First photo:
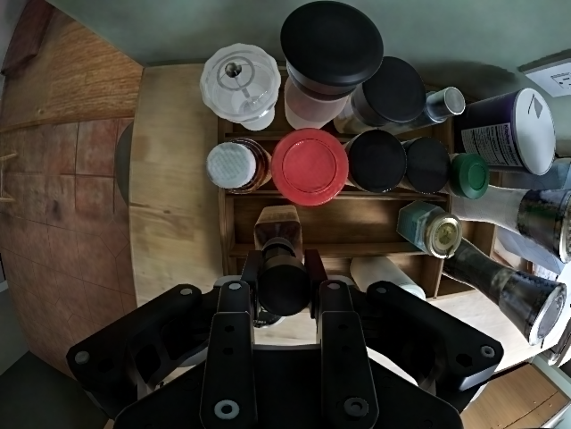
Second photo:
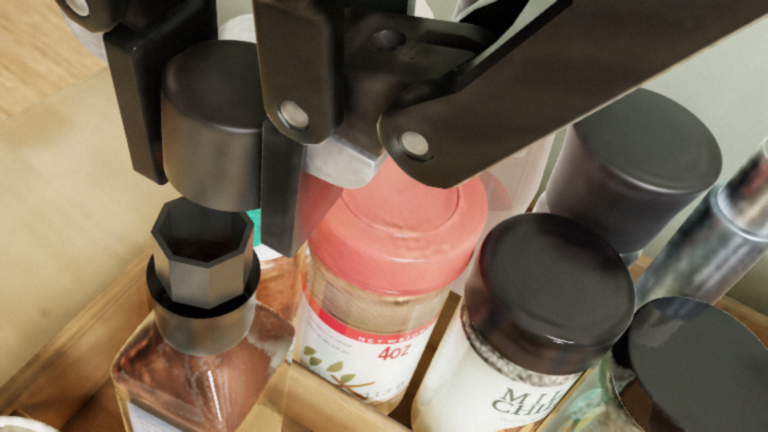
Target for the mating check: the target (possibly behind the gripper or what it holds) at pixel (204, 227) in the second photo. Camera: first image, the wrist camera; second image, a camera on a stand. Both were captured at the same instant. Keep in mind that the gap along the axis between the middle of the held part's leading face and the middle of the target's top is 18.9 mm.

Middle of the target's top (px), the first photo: (277, 271)
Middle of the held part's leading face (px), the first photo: (283, 277)
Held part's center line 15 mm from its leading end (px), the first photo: (284, 288)
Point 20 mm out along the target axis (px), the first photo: (276, 285)
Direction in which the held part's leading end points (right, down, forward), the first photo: [-0.01, -0.10, 1.00]
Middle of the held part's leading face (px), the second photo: (232, 164)
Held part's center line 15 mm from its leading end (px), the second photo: (237, 103)
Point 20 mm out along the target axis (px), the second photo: (201, 163)
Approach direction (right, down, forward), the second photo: [-0.18, 0.63, 0.75]
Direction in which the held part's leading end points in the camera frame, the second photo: [-0.23, 0.68, 0.70]
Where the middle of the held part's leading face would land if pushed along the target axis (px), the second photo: (231, 223)
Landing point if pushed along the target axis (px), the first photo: (283, 264)
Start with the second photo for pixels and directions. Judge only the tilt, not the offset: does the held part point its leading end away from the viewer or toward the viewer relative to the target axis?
Toward
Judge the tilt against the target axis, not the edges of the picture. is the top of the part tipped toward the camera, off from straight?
no
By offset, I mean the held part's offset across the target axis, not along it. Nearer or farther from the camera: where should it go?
nearer
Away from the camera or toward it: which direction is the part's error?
Away from the camera.
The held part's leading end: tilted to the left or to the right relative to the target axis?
Left
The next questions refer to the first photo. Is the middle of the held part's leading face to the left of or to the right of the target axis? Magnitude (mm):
3.8 mm right
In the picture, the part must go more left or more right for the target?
More left
